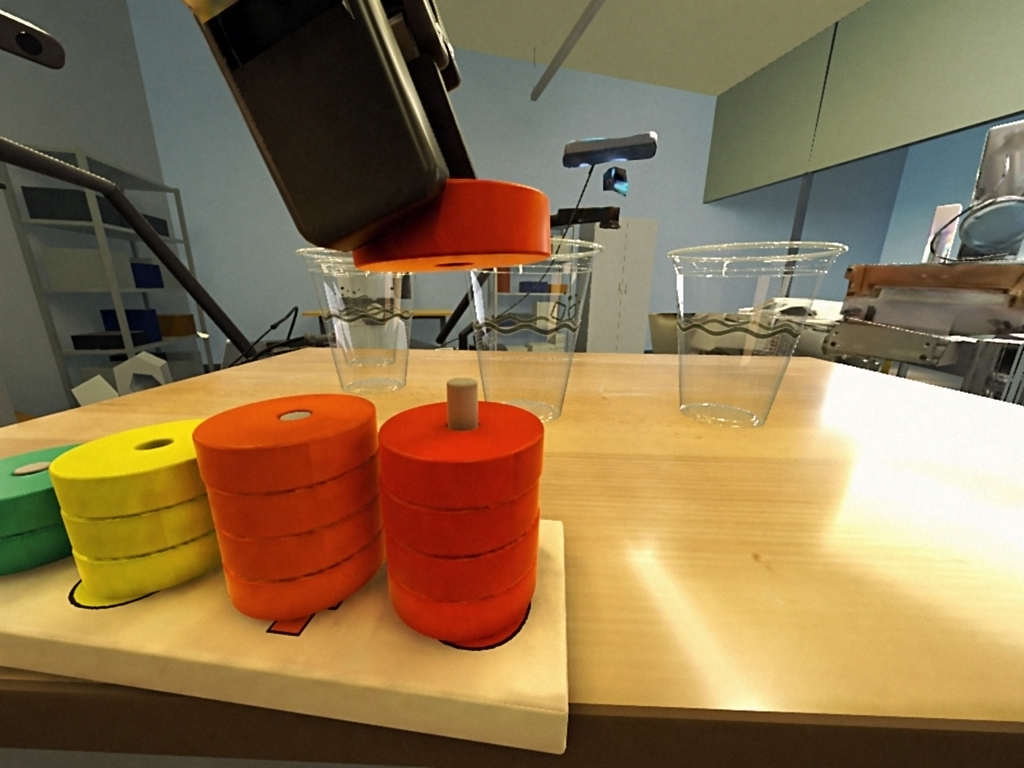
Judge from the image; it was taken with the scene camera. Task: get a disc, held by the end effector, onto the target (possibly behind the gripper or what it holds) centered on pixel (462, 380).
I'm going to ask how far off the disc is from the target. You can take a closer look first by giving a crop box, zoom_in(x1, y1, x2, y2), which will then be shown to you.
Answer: zoom_in(290, 130, 600, 440)
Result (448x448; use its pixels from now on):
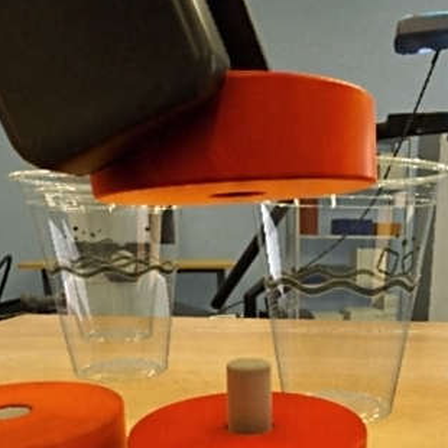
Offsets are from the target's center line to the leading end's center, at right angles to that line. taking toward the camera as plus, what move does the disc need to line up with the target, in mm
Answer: -2.6 mm
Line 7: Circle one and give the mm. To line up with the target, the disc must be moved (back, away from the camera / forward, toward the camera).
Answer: Back, away from the camera, 2.6 mm
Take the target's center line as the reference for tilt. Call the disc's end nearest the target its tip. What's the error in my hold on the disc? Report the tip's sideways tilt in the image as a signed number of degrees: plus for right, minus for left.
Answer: 5°
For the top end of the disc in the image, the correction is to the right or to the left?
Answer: right
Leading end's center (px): [240, 195]
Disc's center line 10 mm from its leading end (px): [232, 114]
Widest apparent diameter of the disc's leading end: 282 px
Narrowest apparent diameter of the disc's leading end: 22 px
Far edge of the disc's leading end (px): [241, 203]
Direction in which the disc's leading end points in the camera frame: [0.06, 0.97, 0.25]
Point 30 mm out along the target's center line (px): [244, 149]
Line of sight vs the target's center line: 76°
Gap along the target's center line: 23.9 mm
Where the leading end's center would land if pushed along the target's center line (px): [244, 366]
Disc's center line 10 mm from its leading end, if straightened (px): [238, 114]
